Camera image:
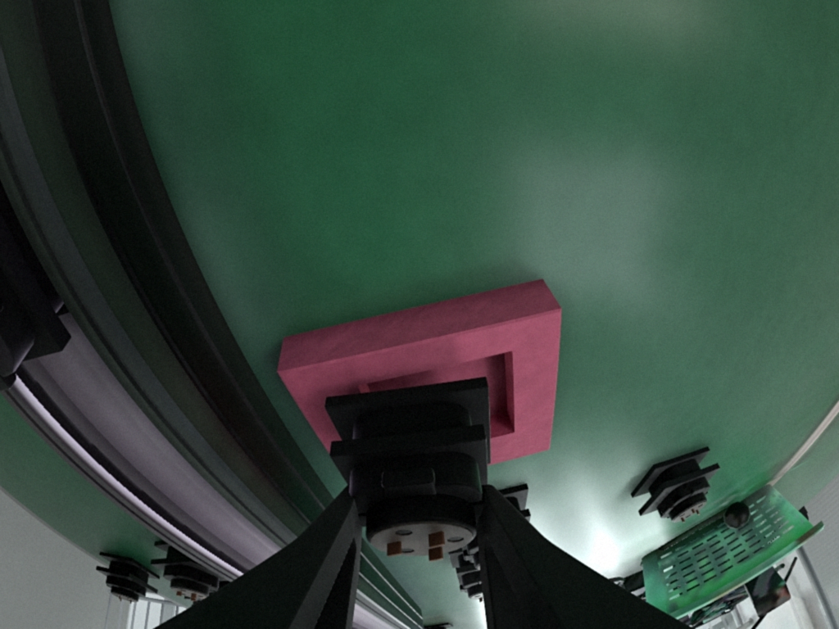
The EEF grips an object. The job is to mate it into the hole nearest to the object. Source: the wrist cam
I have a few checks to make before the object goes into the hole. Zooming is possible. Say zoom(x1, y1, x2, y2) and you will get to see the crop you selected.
zoom(160, 190, 560, 590)
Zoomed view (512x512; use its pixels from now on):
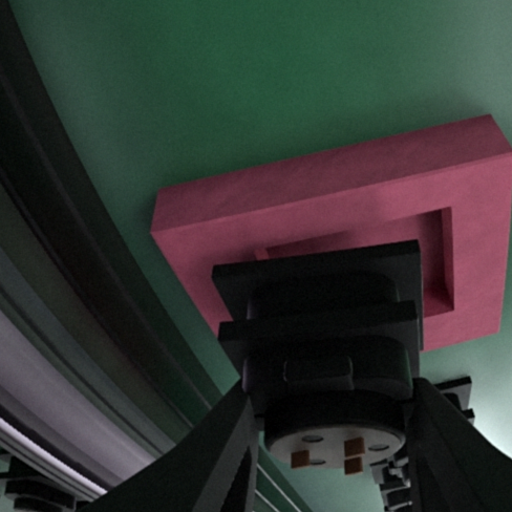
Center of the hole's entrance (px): (365, 285)
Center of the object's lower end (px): (328, 307)
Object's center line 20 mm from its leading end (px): (331, 382)
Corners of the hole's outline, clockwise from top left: (253, 250), (451, 205), (454, 310), (297, 345)
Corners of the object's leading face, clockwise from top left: (211, 264), (418, 237), (422, 338), (259, 357)
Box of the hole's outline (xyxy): [253, 205, 454, 345]
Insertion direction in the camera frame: [-0.12, -0.61, 0.78]
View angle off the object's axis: 55 degrees
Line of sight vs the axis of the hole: 53 degrees
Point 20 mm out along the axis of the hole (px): (379, 352)
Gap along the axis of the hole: 8.0 mm
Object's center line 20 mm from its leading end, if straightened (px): (339, 381)
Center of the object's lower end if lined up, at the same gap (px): (371, 310)
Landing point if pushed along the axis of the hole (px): (324, 281)

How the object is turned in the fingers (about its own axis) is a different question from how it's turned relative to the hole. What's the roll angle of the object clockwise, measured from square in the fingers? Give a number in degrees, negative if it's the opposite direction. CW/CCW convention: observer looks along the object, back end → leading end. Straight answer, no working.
-9

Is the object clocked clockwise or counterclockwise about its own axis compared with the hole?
Clockwise

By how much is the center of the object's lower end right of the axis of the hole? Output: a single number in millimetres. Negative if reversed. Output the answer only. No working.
-10.0

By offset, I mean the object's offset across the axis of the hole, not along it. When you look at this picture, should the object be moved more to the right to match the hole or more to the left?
right

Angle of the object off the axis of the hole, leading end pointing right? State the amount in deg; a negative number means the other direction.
4

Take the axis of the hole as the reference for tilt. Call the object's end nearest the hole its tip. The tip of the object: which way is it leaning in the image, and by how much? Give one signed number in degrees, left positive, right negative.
-4°

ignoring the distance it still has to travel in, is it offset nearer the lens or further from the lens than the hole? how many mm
nearer the lens, 4.5 mm

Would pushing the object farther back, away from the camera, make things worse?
No
